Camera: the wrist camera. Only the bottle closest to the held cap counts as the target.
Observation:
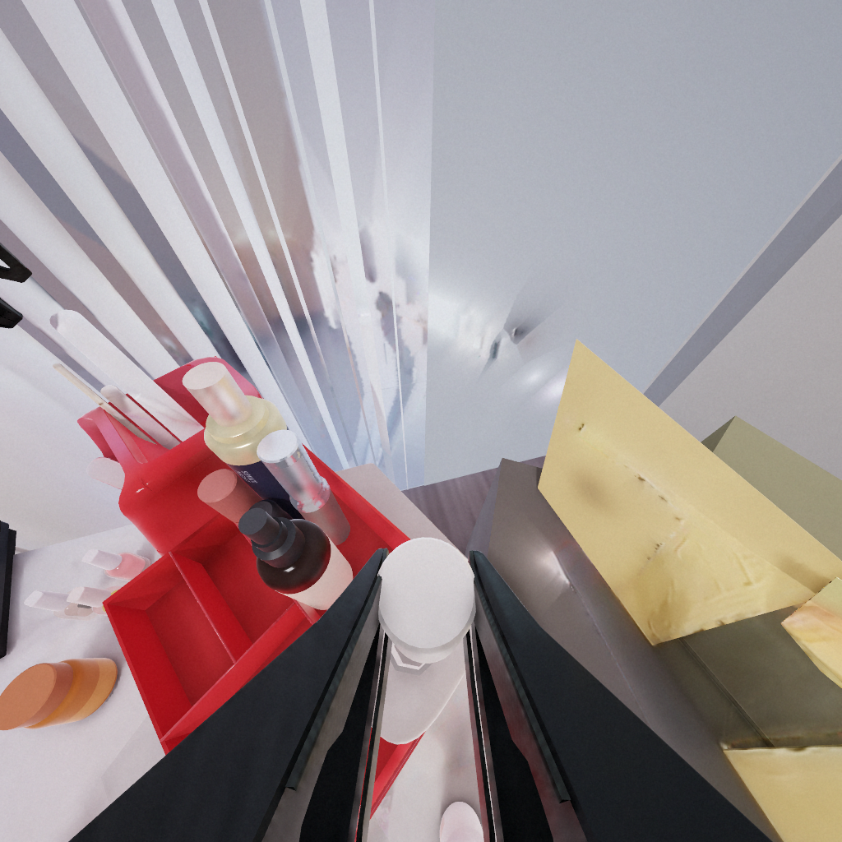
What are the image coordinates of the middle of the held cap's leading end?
(426, 613)

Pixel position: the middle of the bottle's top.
(412, 636)

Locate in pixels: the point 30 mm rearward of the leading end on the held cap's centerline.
(425, 593)

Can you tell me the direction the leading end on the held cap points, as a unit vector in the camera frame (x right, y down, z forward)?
[0.02, 0.66, 0.75]

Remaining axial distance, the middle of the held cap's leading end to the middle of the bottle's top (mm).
Unclear from nearly end-on: roughly 0 to 12 mm. A side view would settle it.

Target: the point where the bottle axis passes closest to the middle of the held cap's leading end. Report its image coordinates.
(412, 634)

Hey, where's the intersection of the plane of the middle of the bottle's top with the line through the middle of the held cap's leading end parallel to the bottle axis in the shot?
(425, 616)

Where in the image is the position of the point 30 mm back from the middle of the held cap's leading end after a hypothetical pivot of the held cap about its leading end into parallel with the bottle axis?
(427, 600)

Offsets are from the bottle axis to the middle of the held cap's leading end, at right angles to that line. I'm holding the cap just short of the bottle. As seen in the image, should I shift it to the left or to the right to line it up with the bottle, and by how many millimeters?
To the left, 4.6 mm

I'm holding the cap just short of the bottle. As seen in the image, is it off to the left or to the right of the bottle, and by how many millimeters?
To the right, 4.6 mm

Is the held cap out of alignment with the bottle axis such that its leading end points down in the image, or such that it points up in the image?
down

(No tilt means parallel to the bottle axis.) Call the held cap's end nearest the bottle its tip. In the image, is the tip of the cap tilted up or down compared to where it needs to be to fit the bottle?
down

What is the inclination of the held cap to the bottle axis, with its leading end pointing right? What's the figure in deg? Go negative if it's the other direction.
1

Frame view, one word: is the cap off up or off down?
up

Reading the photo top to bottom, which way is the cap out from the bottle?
Toward the top
